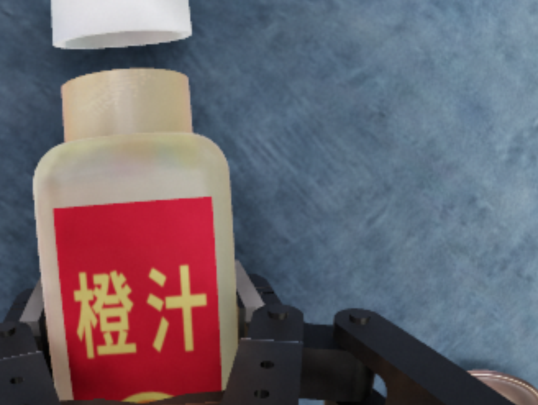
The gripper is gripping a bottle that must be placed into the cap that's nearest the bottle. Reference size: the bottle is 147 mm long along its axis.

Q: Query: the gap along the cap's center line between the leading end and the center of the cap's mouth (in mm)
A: 13 mm
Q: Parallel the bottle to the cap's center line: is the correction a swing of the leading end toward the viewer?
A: yes
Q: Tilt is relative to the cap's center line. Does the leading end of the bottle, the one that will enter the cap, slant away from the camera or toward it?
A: away
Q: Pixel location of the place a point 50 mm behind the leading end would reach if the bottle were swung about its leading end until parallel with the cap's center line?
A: (138, 256)
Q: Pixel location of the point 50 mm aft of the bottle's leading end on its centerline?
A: (138, 263)
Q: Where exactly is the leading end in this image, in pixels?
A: (124, 84)
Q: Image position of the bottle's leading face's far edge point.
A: (125, 96)
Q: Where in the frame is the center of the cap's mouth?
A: (122, 39)
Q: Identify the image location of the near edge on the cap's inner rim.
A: (121, 31)
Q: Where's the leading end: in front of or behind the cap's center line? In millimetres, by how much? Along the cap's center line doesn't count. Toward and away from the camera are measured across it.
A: Hard to tell from this view: probably between 17 mm in front and 1 mm behind. I'd look again from closer, or from another side.
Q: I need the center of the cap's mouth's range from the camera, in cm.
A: 14.9 cm
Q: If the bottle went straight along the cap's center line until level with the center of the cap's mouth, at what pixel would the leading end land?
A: (121, 37)
